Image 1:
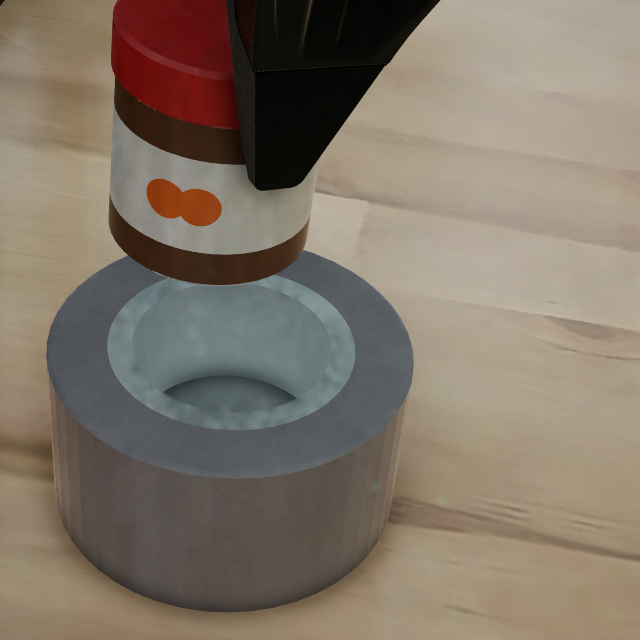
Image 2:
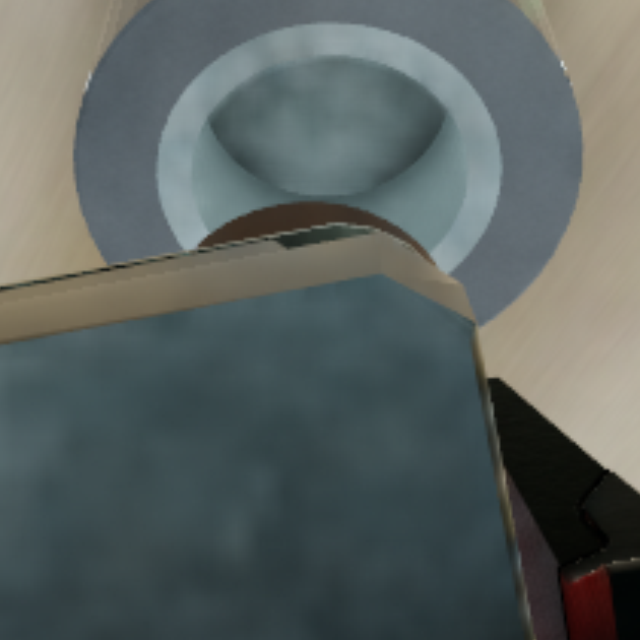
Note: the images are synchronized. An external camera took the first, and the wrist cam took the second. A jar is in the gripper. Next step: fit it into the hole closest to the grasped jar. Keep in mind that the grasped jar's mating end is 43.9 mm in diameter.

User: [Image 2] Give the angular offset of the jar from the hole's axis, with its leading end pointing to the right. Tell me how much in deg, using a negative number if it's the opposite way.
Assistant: -1
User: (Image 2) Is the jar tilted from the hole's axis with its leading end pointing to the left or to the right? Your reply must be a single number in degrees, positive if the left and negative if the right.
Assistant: +1
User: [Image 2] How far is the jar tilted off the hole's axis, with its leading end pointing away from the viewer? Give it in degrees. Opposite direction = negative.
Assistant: +3
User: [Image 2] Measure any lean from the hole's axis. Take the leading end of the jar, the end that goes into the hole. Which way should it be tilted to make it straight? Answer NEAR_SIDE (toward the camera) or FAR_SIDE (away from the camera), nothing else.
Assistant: NEAR_SIDE
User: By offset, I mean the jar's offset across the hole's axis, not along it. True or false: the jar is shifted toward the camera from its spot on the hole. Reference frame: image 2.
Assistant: False
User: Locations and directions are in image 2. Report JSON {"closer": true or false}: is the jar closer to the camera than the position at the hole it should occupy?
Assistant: {"closer": false}
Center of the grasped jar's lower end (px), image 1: (207, 230)
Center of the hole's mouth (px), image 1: (232, 343)
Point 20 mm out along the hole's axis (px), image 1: (235, 276)
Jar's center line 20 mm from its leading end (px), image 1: (215, 154)
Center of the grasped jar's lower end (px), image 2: (308, 319)
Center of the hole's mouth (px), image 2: (329, 179)
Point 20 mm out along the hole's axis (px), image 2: (332, 247)
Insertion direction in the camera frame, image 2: [-0.03, -0.56, 0.83]
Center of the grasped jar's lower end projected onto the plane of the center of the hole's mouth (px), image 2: (307, 208)
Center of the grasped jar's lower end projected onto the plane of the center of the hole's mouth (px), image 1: (204, 336)
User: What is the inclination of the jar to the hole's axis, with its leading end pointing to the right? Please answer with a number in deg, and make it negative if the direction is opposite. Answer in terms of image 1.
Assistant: -3
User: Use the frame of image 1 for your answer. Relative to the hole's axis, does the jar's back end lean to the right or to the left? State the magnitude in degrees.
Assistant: 3° right
